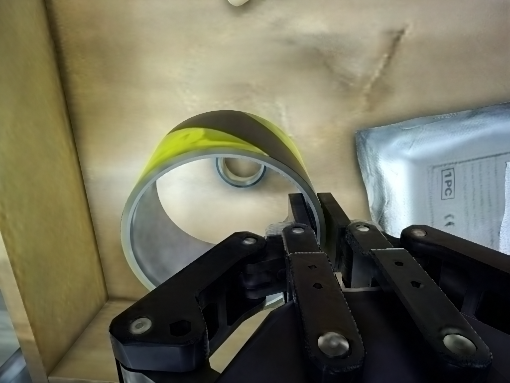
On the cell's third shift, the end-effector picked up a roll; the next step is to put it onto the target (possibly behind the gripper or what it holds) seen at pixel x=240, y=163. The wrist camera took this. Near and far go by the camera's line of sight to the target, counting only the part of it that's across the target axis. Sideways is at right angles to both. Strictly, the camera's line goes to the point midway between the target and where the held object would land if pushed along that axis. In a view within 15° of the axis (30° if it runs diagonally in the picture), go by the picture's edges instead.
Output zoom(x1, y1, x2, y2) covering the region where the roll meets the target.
zoom(110, 30, 360, 280)
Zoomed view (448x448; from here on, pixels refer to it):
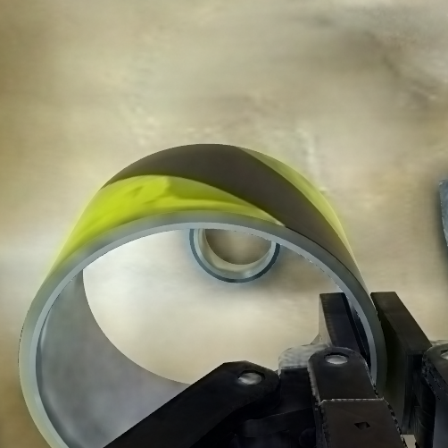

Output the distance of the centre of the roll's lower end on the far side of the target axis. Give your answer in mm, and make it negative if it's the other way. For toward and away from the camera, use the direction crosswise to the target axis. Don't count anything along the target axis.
1.6

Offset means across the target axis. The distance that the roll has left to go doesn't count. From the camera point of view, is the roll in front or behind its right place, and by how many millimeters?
Behind, 1.6 mm

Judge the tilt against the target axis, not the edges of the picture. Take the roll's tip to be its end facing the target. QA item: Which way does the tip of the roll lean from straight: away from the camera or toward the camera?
The tip leans 1.8° toward the camera.

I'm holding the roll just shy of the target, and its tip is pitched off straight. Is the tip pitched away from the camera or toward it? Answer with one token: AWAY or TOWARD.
TOWARD

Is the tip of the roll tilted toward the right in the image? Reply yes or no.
no

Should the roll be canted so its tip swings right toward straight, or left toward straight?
Right

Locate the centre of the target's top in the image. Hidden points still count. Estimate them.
(234, 239)

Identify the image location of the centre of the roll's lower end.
(211, 282)

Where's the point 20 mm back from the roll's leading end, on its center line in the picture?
(209, 314)

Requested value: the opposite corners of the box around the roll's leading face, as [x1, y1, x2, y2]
[69, 143, 350, 395]

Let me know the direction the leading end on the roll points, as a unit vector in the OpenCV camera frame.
[-0.04, -0.46, 0.89]

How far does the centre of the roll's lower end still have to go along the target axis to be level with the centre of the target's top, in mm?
43.0 mm

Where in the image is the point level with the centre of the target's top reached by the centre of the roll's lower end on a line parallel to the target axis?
(233, 243)
